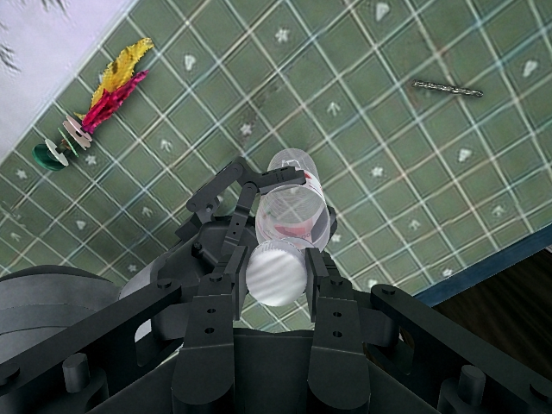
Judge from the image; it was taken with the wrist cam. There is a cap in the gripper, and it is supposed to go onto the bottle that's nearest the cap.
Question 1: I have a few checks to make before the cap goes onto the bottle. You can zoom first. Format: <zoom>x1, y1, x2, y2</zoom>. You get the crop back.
<zoom>170, 160, 340, 330</zoom>
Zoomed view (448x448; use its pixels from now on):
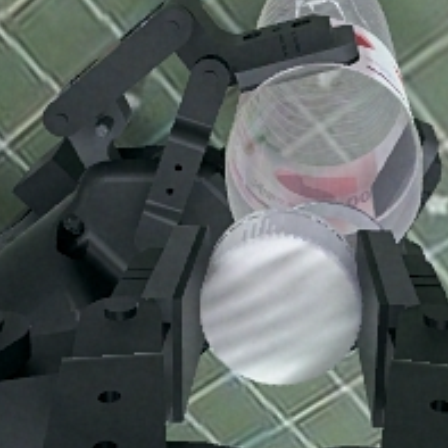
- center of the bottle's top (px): (324, 263)
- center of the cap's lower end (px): (282, 278)
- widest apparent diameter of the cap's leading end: 150 px
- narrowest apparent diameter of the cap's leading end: 140 px
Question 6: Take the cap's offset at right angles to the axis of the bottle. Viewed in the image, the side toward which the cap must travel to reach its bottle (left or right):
Right
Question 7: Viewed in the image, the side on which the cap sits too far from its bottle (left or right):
Left
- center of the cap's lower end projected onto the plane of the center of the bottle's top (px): (286, 222)
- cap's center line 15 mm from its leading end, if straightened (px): (279, 324)
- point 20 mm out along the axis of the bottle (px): (325, 316)
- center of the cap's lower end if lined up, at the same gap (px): (325, 323)
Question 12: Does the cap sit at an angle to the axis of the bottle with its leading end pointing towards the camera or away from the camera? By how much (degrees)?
away, 12 degrees
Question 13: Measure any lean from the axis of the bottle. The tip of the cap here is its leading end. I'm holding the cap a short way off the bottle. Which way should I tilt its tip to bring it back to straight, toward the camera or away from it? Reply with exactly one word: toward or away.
toward
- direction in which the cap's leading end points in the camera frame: [0.03, -0.20, 0.98]
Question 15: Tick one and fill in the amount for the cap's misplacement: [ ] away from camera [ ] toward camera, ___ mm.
Toward camera, 11 mm
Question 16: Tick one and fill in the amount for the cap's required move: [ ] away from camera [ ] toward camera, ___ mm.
Away from camera, 11 mm
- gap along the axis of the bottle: 23 mm
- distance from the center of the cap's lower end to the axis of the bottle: 14 mm
